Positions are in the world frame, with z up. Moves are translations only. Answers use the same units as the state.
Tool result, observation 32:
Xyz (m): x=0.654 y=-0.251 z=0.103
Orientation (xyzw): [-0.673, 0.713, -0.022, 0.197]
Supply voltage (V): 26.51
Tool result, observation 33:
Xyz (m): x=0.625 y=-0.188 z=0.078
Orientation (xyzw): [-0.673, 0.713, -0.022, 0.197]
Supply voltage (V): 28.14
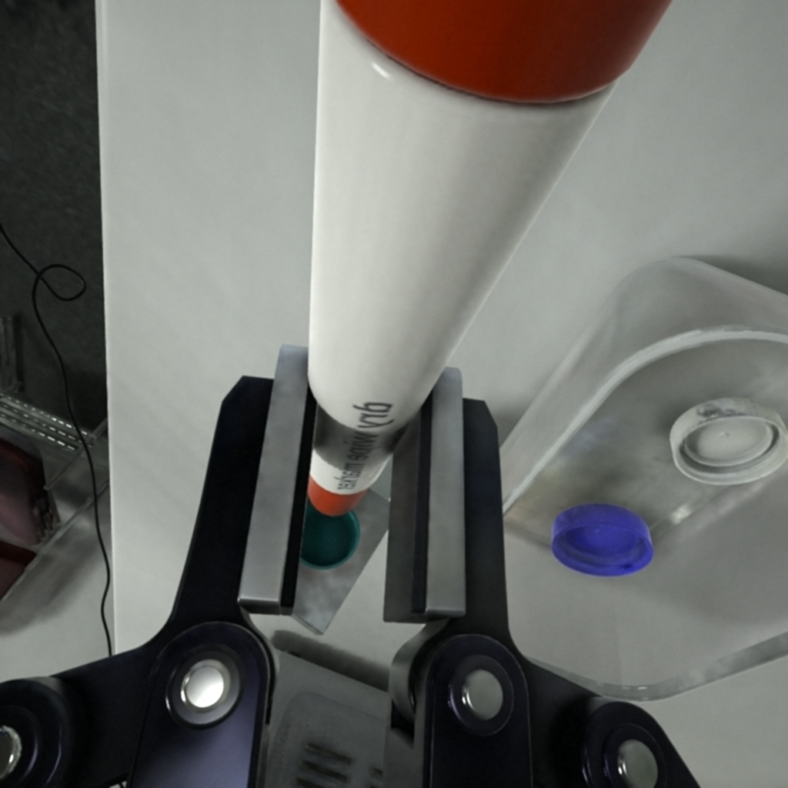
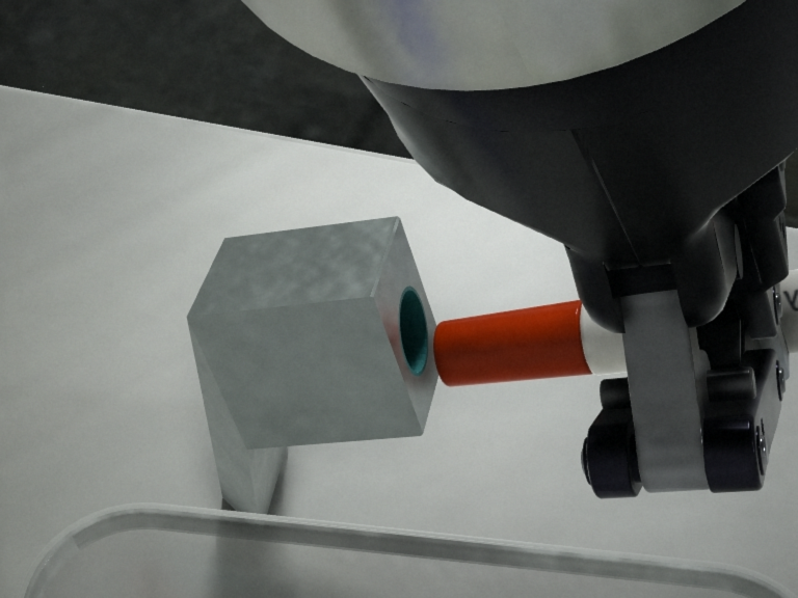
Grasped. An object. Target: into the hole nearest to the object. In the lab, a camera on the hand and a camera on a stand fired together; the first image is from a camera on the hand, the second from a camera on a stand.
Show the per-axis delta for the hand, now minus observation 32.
x=-0.029 y=0.063 z=-0.025

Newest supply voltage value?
28.14 V
